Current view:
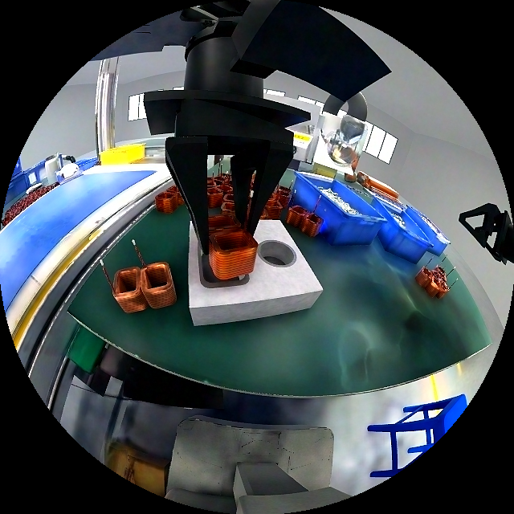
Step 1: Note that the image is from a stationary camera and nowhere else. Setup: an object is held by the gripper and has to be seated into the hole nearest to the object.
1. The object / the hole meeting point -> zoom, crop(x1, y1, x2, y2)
crop(150, 180, 330, 360)
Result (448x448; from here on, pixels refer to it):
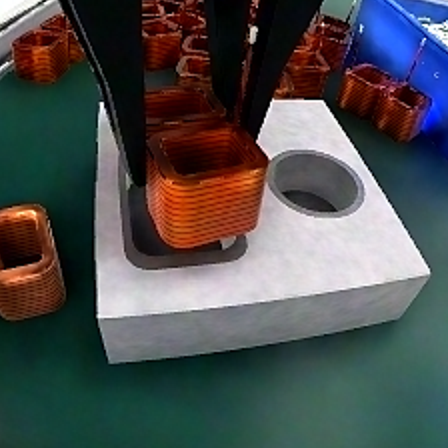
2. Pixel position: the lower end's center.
[186, 185]
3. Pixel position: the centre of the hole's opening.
[175, 188]
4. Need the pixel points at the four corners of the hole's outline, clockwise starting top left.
[124, 140], [208, 137], [240, 249], [131, 258]
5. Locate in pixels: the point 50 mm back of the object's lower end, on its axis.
[194, 33]
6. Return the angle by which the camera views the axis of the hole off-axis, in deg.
47°
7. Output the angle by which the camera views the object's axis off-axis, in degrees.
52°
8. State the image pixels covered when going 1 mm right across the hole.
3.0
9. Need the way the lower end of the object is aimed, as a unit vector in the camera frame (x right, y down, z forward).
[-0.14, 0.78, 0.61]
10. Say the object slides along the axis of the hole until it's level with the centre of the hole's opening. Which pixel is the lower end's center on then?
[185, 195]
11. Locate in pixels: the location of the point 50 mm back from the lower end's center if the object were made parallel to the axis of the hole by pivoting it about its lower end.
[199, 39]
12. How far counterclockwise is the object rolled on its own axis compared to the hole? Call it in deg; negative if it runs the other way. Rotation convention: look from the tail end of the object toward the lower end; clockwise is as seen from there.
11
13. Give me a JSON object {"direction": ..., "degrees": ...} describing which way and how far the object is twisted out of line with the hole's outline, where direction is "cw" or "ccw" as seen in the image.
{"direction": "ccw", "degrees": 11}
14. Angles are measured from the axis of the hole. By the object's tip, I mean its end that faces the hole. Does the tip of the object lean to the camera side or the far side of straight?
It leans to the camera side, by 4°.
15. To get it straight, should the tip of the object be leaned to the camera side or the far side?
Lean it 4° to the far side.
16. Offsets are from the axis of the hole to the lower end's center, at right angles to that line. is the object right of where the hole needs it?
yes
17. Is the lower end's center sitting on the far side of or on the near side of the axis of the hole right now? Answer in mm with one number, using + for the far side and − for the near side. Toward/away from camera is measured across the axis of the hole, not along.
-2.9
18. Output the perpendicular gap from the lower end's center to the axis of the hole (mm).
4.6 mm
